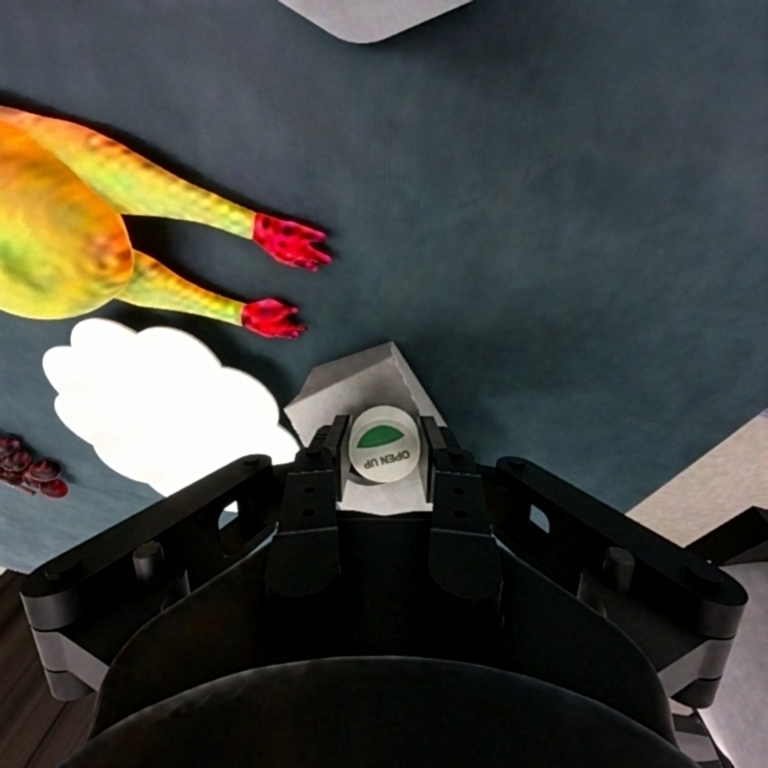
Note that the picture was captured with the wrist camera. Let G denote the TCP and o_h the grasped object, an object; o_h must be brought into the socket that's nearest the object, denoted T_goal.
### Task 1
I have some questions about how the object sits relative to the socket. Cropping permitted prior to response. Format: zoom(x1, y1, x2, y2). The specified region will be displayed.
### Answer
zoom(290, 340, 480, 530)
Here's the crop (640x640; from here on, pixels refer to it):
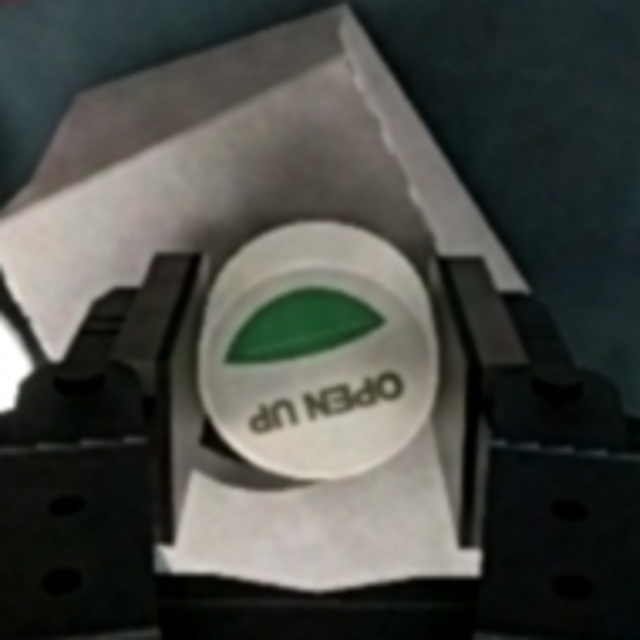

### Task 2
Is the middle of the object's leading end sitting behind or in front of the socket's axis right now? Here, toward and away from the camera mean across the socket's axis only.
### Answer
In front

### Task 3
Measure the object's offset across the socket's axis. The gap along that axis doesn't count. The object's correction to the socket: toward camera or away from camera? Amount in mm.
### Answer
Away from camera, 7.8 mm.

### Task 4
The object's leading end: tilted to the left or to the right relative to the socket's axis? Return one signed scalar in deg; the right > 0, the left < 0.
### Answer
0
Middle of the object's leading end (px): [318, 329]
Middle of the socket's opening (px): [267, 372]
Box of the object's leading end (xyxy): [204, 221, 431, 431]
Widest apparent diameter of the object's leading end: 228 px
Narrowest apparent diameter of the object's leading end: 209 px
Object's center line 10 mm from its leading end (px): [318, 361]
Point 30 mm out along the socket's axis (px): [258, 470]
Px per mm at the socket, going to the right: 7.0
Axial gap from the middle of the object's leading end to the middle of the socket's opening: 3.1 mm
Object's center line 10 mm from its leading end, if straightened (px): [319, 355]
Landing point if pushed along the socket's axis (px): [318, 321]
